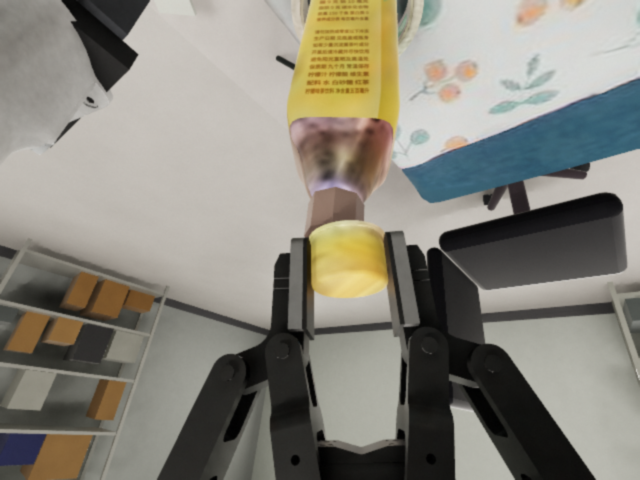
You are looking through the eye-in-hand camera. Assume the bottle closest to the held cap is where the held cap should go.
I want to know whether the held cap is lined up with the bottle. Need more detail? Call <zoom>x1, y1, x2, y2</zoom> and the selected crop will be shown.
<zoom>280, 170, 420, 310</zoom>
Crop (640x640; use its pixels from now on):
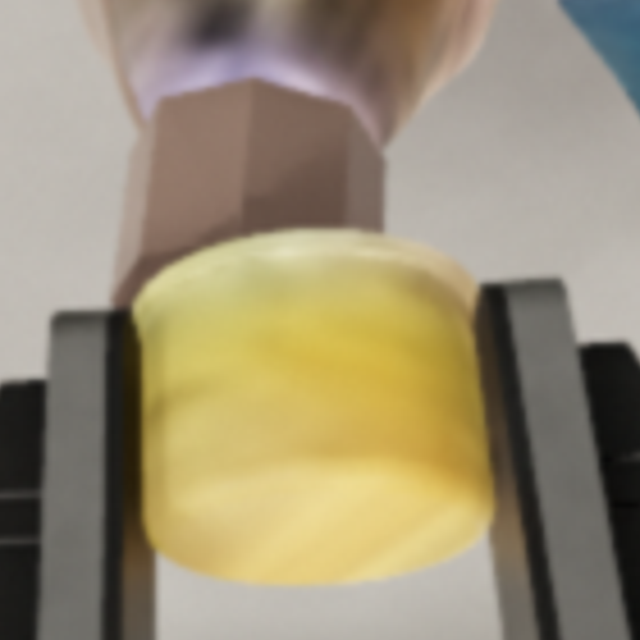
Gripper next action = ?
Swing the held cap's rear end 7 degrees left, pivoting on its leading end. Move the held cap 6 mm left and 7 mm to the far side. Then guide it straight on.
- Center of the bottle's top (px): (242, 309)
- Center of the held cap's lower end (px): (304, 313)
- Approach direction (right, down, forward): [0.10, -0.88, 0.47]
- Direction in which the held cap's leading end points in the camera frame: [-0.03, -0.89, 0.45]
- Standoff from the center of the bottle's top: 4 mm
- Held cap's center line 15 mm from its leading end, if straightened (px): (293, 461)
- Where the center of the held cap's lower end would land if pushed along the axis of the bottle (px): (306, 281)
